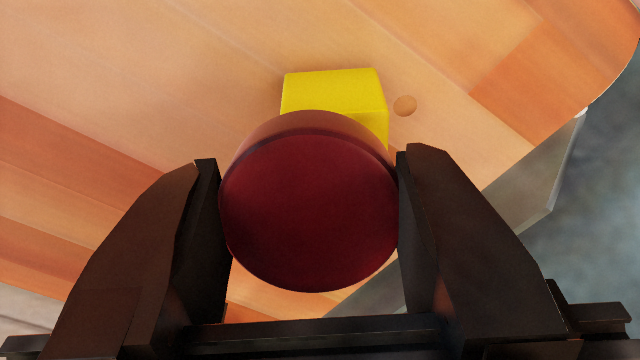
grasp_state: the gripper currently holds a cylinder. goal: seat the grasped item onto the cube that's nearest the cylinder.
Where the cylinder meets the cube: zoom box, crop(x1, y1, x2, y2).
crop(160, 70, 420, 330)
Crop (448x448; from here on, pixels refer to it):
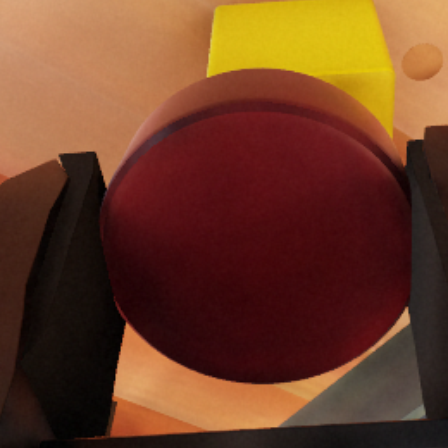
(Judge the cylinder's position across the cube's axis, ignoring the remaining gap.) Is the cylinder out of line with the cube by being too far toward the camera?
Yes
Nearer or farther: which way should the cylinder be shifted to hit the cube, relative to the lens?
Farther
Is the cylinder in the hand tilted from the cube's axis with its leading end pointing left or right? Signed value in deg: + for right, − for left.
1
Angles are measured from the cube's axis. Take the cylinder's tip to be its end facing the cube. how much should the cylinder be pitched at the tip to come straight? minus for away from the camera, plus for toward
+13°
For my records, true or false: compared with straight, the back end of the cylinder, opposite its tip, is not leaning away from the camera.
True
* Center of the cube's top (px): (304, 153)
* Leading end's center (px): (263, 203)
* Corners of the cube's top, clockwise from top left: (205, 83), (396, 71), (389, 213), (225, 223)
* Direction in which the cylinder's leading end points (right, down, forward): [0.01, -0.43, 0.90]
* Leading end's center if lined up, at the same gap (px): (309, 211)
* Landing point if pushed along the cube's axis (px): (262, 144)
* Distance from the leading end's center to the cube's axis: 7.1 mm
